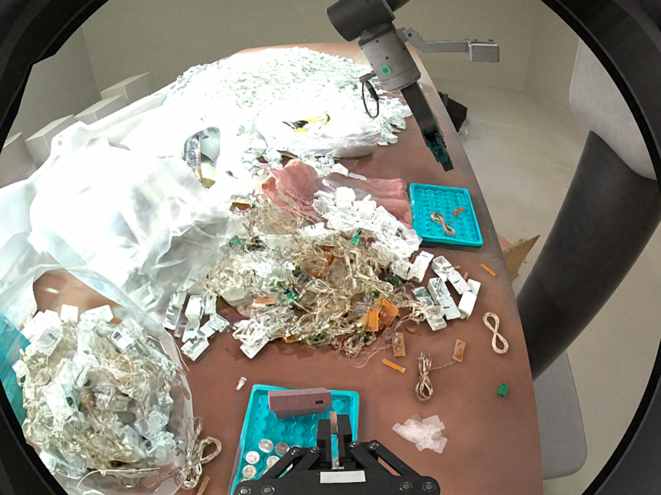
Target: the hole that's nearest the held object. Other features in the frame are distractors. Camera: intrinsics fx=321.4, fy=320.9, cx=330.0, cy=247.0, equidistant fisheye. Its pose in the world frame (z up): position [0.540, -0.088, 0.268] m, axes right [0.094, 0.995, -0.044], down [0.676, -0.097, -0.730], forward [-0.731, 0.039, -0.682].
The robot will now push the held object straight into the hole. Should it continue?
No. Swing the held object's rear end 10° right and 27° up in the image, pivoting on its leading end. Shift the held object 8 mm left and 6 mm up in the image. Then push it straight in.
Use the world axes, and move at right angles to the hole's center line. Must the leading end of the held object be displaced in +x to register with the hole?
no
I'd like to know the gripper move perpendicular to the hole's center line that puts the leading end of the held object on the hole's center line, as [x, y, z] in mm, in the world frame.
[-5.3, -7.3, 4.8]
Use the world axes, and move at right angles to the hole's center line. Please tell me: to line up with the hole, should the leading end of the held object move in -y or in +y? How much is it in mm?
7 mm -y
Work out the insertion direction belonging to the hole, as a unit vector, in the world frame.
[-0.49, -0.20, -0.85]
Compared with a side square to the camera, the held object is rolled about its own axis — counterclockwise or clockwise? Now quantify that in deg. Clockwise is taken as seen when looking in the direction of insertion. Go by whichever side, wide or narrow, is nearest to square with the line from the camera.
Hard to tell from this view: somewhere between 25° clockwise and 13° counterclockwise. I'd look again from closer, or from another side.
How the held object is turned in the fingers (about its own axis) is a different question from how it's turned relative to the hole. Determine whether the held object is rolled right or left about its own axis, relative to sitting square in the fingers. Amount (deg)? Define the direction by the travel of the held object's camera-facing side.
Hard to tell from this view: somewhere between 20° left and 18° right. I'd look again from closer, or from another side.
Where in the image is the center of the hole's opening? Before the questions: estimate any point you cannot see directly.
x=319, y=402
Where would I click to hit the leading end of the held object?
x=332, y=412
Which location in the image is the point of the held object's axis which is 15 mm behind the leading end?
x=333, y=426
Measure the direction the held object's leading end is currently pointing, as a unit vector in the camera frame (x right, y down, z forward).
[-0.02, -0.16, 0.99]
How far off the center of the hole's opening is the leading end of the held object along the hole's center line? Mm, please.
Unclear when looking along the axis: probably 1 to 24 mm. A side view would settle it.
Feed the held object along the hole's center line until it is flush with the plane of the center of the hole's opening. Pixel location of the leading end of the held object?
x=331, y=410
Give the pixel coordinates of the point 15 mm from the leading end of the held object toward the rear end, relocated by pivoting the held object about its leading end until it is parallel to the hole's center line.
x=338, y=416
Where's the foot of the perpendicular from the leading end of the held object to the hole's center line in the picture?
x=320, y=403
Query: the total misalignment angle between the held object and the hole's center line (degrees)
29
